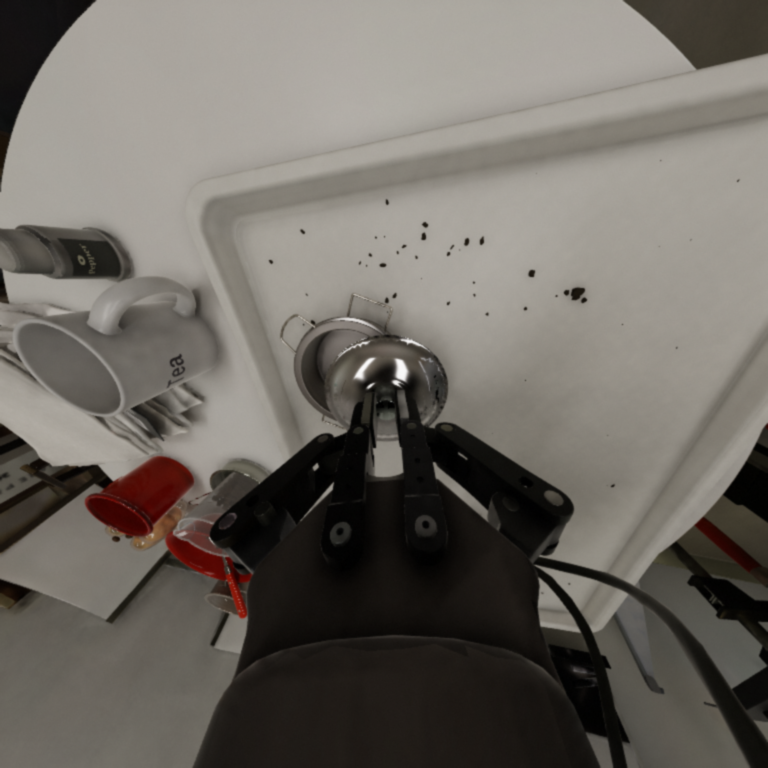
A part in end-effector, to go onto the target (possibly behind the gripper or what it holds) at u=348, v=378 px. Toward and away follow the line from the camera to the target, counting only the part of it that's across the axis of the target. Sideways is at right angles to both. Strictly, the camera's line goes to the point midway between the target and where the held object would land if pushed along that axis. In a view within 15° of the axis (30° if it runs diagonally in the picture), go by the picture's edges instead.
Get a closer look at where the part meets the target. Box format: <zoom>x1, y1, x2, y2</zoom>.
<zoom>250, 220, 570, 540</zoom>
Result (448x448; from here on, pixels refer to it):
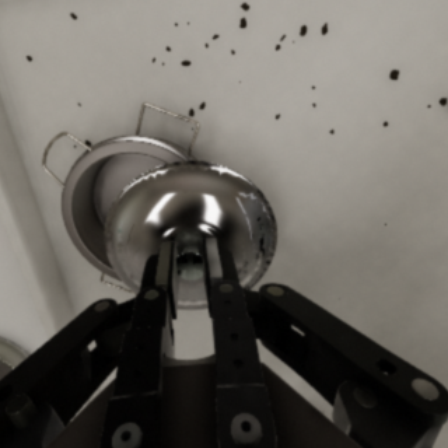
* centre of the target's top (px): (137, 222)
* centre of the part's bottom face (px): (190, 244)
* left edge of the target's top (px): (61, 188)
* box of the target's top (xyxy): [60, 140, 217, 287]
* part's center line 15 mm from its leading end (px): (190, 259)
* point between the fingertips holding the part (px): (190, 254)
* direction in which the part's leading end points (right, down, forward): [0.00, -0.48, 0.88]
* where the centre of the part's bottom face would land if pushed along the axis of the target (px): (193, 232)
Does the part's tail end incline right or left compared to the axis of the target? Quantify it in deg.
8 degrees right
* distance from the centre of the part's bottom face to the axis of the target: 35.3 mm
